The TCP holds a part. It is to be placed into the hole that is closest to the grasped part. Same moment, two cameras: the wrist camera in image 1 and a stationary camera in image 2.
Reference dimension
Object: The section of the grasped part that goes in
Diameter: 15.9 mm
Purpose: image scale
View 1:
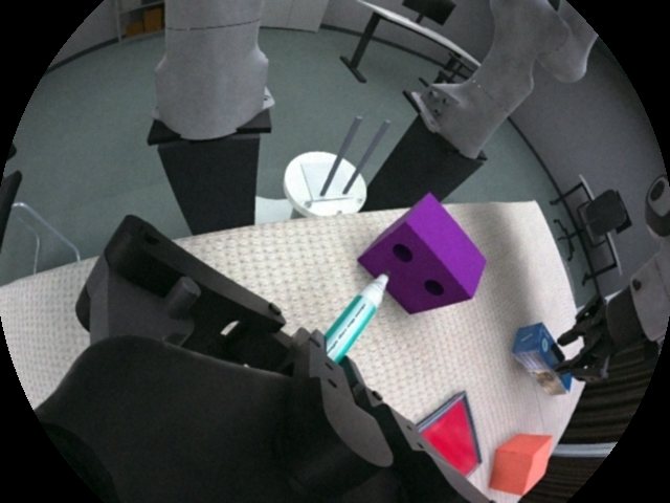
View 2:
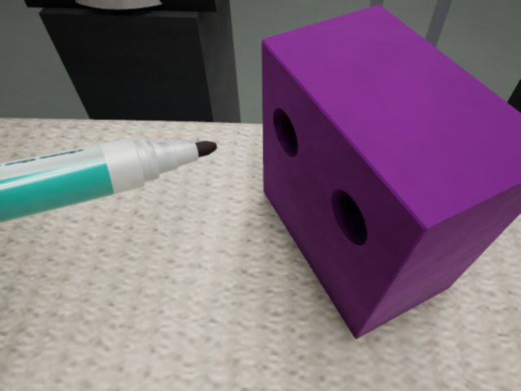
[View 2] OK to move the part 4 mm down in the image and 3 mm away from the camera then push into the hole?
Not yet. Swing the part's rear end 7° down in the image and 8° away from the camera, pivoting on its leading end. Then make that move, and push it straight in.
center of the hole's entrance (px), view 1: (402, 253)
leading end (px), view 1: (388, 271)
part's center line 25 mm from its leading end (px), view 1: (372, 293)
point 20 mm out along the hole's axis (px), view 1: (390, 269)
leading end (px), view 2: (216, 145)
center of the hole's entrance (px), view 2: (285, 133)
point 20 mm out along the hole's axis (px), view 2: (235, 151)
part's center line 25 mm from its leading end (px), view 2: (143, 161)
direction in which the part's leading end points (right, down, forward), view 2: [0.88, -0.25, 0.39]
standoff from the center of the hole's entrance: 26 mm
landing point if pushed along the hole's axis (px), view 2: (283, 121)
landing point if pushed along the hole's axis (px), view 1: (404, 250)

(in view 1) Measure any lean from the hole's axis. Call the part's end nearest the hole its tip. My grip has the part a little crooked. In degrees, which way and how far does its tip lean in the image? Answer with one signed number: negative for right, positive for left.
2°

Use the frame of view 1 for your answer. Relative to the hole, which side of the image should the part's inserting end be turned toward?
Right
